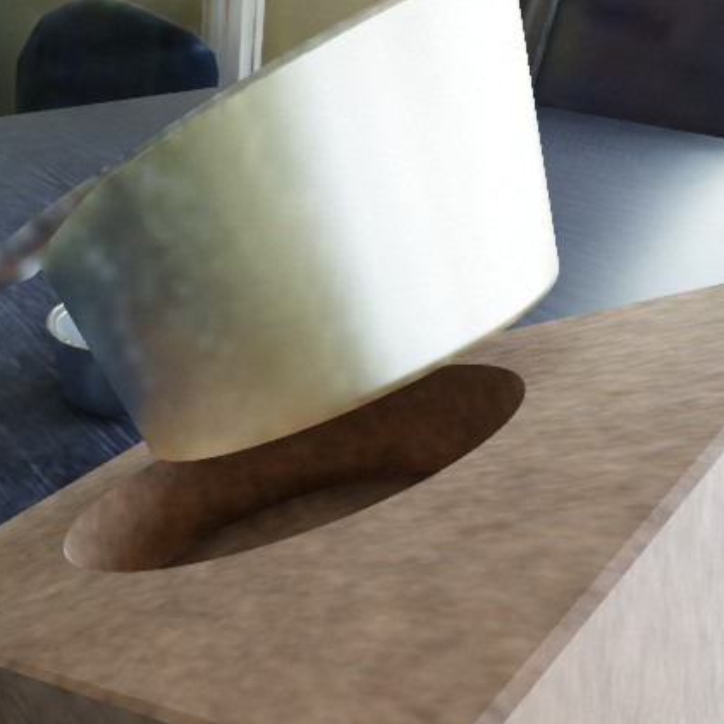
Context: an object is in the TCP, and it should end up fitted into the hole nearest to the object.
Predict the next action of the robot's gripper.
Swing the object's rear end 4° right, pivoting on its leading end. Move the object 16 mm left and 18 mm towards the camera. Then guide it straight in.

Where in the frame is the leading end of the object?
(334, 367)

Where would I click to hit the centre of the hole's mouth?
(271, 458)

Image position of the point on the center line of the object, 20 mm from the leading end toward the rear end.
(296, 267)

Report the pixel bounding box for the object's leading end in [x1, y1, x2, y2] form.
[155, 269, 559, 465]

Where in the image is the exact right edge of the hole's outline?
(513, 371)

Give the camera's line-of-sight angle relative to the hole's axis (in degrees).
75

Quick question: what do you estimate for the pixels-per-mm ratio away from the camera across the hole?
1.5

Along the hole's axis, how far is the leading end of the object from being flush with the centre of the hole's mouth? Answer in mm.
8 mm

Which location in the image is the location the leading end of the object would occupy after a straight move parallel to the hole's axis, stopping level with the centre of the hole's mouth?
(346, 406)
